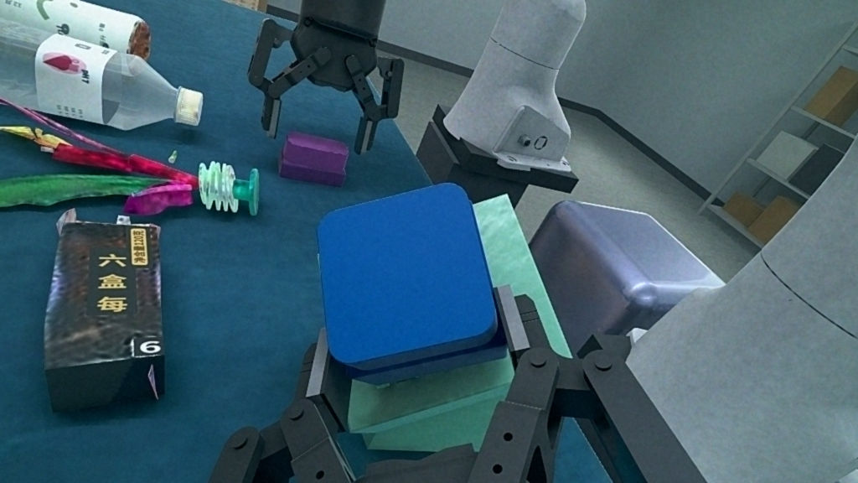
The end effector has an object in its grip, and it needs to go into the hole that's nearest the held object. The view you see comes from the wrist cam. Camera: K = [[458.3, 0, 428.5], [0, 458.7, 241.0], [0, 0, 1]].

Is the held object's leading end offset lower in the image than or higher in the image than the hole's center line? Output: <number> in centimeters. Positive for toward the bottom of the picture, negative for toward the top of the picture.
0.23

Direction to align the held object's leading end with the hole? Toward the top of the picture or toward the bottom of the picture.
up

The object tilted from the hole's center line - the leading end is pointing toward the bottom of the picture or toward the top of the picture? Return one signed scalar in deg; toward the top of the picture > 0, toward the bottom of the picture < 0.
1

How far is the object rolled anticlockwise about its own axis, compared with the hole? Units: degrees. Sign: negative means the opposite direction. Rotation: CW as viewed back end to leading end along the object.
-5

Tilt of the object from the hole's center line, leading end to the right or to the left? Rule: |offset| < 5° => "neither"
neither
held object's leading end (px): (427, 305)
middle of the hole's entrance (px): (424, 304)
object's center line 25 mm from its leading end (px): (417, 292)
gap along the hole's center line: 0.65 cm
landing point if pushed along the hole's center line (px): (429, 308)
